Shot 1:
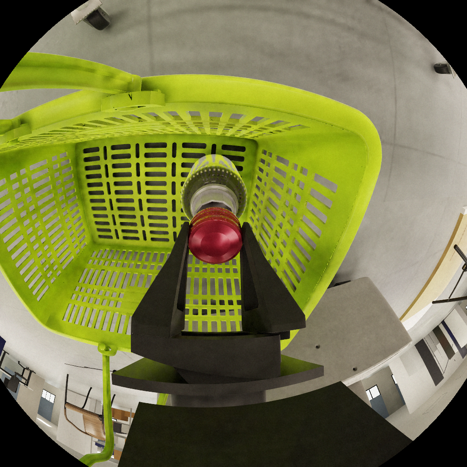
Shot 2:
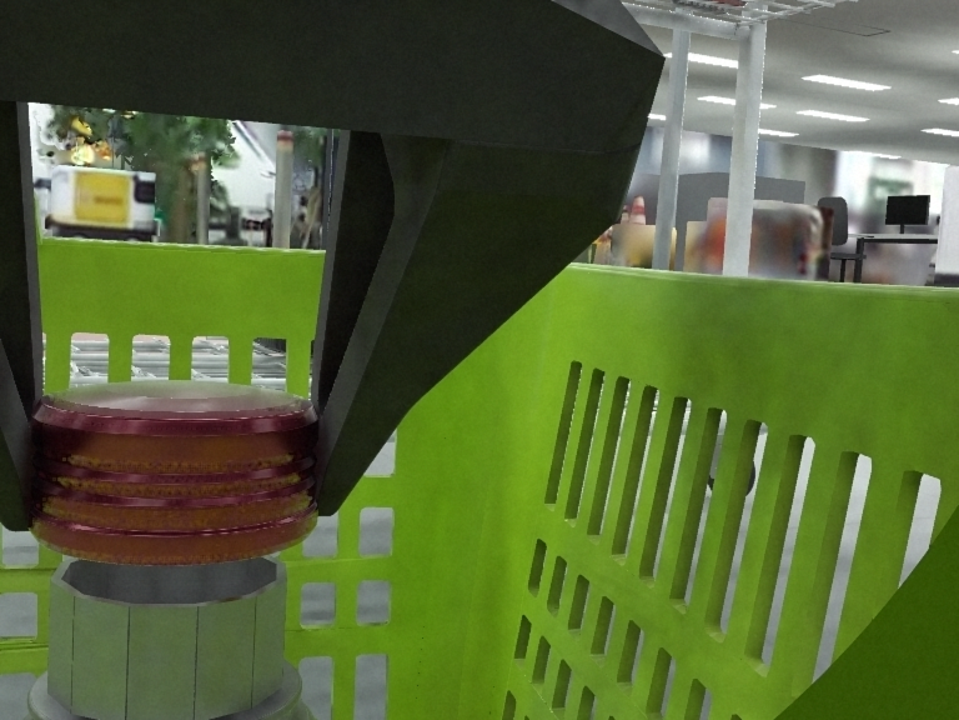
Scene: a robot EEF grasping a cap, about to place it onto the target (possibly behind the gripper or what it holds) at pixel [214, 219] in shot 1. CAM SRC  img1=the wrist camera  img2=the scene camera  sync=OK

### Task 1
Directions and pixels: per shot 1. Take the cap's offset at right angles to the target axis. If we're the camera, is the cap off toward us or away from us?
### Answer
away from us
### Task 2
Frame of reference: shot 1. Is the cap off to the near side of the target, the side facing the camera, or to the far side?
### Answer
far
